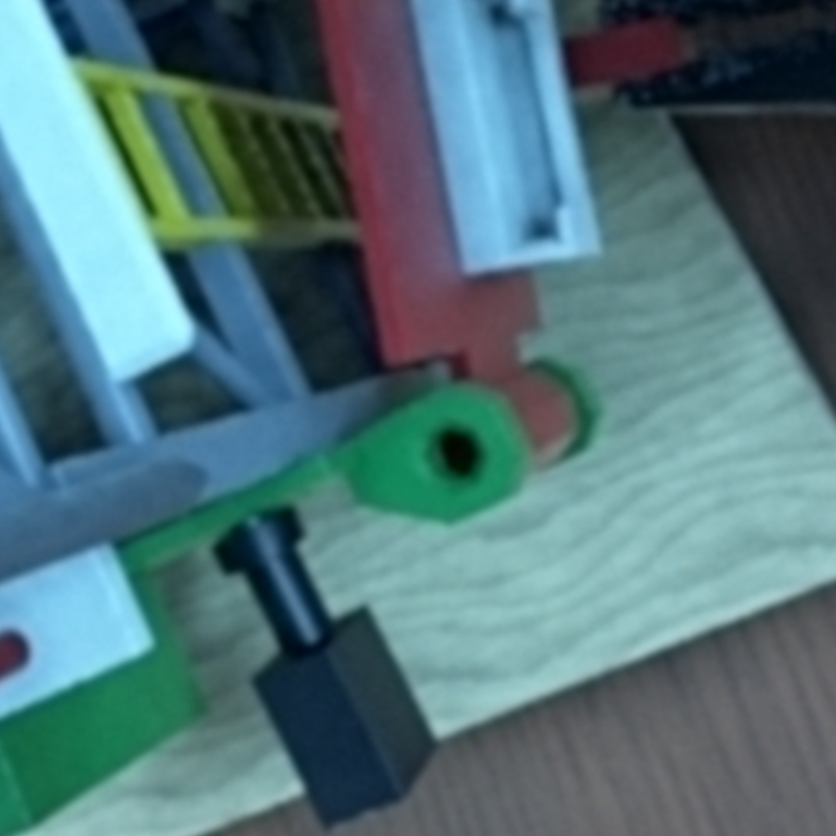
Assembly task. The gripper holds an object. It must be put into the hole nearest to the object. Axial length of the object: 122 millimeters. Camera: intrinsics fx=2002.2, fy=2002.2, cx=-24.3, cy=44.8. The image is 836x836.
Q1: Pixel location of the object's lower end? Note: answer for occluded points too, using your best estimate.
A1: (199, 477)

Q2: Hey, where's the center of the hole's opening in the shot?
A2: (449, 456)

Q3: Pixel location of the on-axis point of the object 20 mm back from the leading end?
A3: (103, 511)

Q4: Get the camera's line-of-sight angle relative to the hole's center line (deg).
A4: 14

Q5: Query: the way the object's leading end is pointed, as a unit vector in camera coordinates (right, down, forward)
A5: [0.55, 0.02, 0.83]

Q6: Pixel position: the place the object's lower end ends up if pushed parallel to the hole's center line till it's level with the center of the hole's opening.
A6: (361, 423)

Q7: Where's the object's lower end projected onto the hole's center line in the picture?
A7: (308, 520)

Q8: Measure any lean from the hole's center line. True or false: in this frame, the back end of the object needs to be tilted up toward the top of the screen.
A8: True

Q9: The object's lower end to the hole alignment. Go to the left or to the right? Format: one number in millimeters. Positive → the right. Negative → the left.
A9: 11.5

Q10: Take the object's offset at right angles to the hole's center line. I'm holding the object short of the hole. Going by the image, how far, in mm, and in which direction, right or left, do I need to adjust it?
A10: 11.5 mm, right

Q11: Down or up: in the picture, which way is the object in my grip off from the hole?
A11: up

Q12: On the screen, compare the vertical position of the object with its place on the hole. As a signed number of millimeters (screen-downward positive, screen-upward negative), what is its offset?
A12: -3.7 mm

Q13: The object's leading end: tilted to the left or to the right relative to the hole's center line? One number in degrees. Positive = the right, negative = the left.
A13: 8

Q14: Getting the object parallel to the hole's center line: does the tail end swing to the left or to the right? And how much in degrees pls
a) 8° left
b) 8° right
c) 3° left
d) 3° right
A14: b
